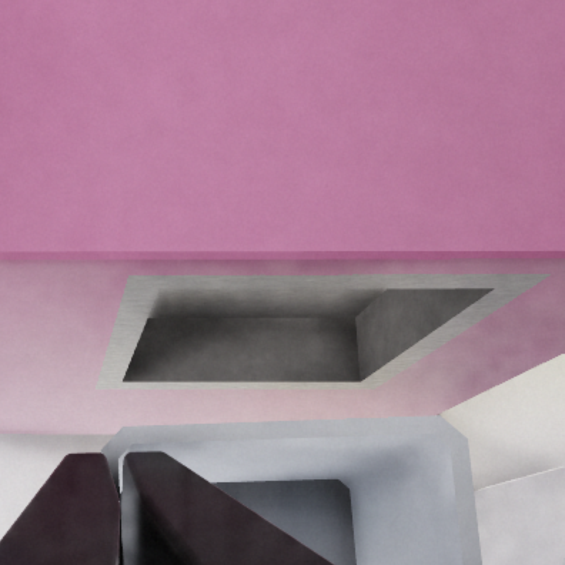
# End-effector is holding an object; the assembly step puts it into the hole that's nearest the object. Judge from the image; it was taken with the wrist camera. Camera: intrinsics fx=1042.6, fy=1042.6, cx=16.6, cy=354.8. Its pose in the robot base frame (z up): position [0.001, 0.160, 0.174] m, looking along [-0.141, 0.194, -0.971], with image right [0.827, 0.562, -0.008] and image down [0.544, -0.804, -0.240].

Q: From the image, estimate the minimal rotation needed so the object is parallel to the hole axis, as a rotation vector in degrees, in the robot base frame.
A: [-1, -1, -1]

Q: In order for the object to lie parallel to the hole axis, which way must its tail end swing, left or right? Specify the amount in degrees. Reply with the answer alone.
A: left, 1°

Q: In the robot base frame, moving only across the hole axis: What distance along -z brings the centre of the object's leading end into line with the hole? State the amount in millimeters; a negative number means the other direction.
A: 7.7

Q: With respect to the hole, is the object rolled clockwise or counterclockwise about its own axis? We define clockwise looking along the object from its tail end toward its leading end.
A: counterclockwise

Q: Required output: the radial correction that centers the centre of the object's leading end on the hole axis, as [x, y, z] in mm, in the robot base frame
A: [4.9, 3.3, -7.7]

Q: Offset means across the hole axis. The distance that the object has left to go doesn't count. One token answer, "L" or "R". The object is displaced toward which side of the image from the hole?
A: L

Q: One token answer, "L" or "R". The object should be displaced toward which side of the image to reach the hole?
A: R

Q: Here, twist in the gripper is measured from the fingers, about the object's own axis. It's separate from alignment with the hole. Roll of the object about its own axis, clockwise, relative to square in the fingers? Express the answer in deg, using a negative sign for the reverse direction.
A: -5

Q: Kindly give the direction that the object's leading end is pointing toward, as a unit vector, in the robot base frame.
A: [-0.58, 0.81, 0.02]

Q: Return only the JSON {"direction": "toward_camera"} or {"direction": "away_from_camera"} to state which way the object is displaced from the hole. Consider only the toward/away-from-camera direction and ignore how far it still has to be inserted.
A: {"direction": "toward_camera"}

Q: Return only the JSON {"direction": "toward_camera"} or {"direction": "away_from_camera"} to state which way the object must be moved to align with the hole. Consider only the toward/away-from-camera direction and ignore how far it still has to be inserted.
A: {"direction": "away_from_camera"}

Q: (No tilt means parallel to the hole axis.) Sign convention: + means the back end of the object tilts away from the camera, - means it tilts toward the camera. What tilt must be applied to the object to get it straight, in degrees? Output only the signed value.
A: -2

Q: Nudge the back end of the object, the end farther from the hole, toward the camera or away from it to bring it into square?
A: Toward the camera

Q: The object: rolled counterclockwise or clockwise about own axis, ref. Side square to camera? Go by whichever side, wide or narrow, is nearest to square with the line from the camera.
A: clockwise

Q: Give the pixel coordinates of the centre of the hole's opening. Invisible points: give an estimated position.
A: (276,343)

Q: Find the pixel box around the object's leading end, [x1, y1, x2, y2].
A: [108, 414, 455, 474]

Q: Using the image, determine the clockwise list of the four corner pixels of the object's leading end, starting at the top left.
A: (108,426), (455,414), (351,467), (110,474)

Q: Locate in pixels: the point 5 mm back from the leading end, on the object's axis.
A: (253,491)

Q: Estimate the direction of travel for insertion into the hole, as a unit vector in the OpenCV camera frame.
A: [0.00, -0.97, 0.24]

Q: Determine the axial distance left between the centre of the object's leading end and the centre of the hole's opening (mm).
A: 15.6 mm

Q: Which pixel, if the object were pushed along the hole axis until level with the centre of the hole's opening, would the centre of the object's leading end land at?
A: (243,328)

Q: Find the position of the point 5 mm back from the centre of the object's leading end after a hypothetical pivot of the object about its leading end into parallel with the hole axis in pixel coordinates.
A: (252,491)
